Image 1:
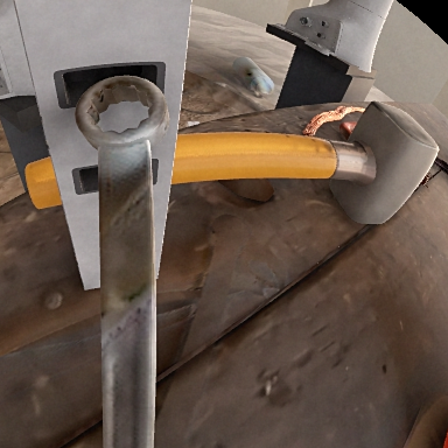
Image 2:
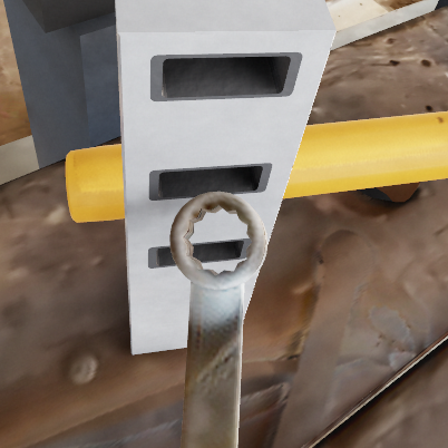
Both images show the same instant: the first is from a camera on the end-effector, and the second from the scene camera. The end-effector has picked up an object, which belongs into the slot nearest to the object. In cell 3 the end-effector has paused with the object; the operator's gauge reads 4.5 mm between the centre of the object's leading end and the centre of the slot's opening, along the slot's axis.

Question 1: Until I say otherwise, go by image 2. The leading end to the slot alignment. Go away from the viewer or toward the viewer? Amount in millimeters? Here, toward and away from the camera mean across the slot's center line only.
Away, 1.3 mm
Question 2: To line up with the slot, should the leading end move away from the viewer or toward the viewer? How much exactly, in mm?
Away, 1.3 mm
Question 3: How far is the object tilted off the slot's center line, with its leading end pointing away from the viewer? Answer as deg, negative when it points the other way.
-25
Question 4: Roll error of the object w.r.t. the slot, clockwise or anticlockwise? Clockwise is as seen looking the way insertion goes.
Anticlockwise
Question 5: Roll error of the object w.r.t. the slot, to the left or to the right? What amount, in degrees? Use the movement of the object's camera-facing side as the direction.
Left, 15°
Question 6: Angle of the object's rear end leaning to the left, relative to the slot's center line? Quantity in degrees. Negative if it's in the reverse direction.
+14
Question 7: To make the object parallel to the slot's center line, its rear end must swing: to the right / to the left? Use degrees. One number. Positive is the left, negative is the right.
-14
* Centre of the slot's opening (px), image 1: (111, 83)
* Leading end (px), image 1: (120, 83)
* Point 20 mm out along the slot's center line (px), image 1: (124, 114)
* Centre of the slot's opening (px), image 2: (210, 181)
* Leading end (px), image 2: (221, 193)
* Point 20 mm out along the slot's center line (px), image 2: (222, 256)
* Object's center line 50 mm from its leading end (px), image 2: (204, 423)
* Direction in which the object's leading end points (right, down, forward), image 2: [0.06, -0.97, 0.23]
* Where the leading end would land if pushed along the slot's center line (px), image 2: (218, 177)
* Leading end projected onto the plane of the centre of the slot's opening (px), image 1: (117, 77)
